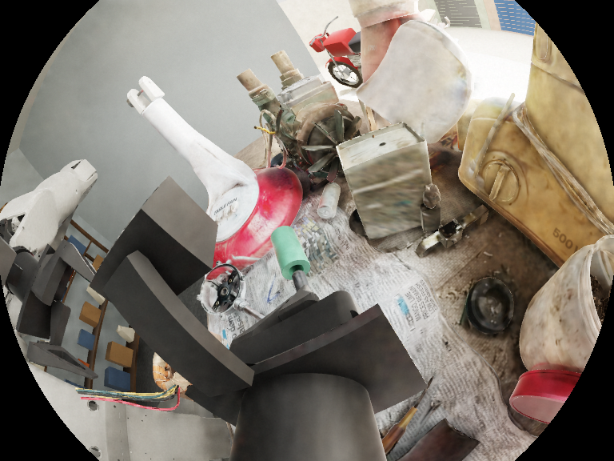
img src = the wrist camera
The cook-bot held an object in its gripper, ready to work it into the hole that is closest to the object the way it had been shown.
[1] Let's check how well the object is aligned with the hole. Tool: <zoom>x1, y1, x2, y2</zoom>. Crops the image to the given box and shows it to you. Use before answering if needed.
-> <zoom>250, 230, 350, 330</zoom>
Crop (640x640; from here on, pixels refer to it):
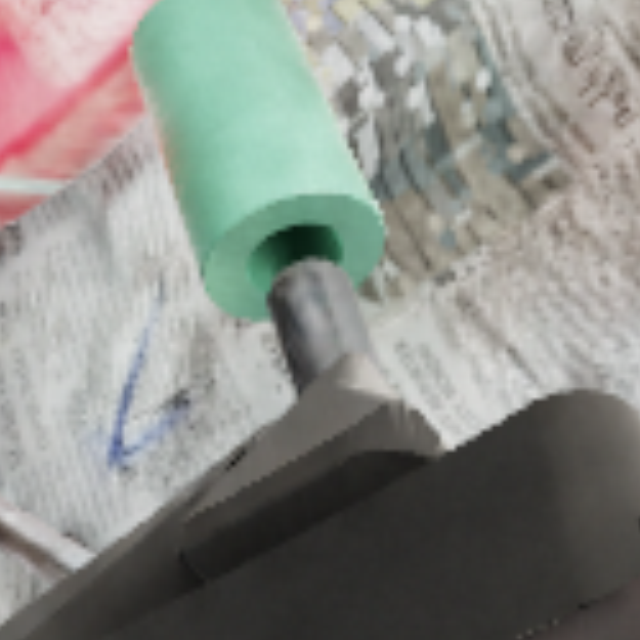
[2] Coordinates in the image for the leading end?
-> (304,280)
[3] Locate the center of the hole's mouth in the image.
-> (295,259)
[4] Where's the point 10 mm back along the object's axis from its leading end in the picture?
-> (323,335)
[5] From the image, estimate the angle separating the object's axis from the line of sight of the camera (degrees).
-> 56°
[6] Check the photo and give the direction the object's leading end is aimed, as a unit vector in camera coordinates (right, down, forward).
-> [-0.30, -0.65, 0.70]
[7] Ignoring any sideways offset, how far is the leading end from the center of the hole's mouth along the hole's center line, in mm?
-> 6.0 mm
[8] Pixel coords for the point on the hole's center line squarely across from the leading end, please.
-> (307,289)
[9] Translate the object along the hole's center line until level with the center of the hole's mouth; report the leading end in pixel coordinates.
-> (292,250)
